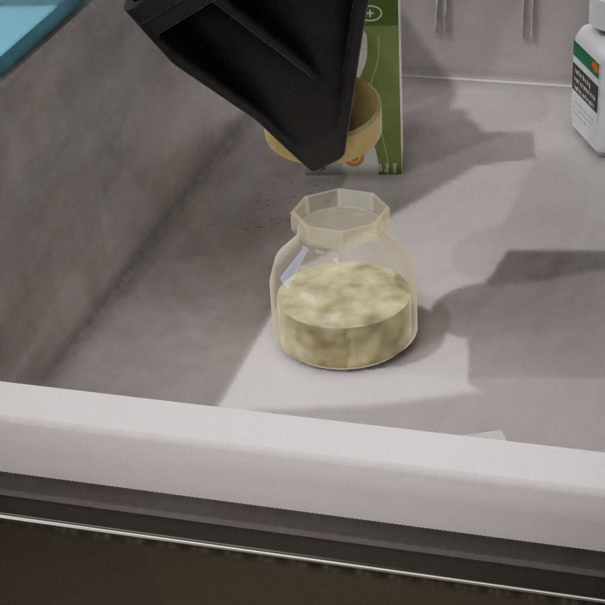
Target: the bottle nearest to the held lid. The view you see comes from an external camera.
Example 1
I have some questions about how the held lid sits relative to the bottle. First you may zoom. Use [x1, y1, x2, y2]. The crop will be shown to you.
[190, 20, 430, 260]
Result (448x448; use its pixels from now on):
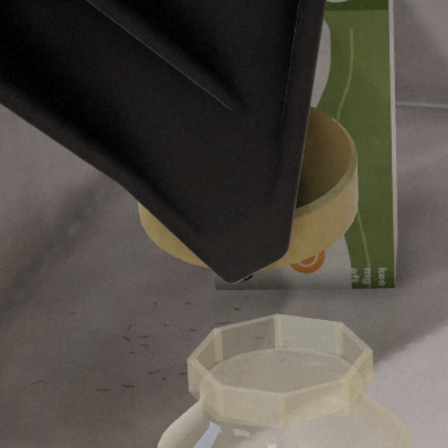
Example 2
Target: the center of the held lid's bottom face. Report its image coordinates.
[248, 203]
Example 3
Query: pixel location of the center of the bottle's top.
[280, 354]
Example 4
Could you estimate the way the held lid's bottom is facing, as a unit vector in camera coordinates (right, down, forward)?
[0.05, 0.74, 0.67]
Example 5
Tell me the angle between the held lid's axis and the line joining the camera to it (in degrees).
54°
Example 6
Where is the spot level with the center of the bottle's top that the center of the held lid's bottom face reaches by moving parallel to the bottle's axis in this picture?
[254, 336]
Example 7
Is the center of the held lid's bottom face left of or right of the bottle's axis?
left
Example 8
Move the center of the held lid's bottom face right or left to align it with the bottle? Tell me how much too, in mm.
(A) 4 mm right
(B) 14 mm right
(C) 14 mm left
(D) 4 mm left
A
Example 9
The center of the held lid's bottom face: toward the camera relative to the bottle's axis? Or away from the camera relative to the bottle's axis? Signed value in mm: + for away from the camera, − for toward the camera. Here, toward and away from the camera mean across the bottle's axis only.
8
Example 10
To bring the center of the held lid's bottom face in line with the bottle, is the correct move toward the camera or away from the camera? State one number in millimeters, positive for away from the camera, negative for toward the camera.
-8
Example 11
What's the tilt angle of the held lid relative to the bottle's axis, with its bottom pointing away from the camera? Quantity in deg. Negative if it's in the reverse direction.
12
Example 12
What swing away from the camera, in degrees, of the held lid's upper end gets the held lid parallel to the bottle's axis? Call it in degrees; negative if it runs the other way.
12
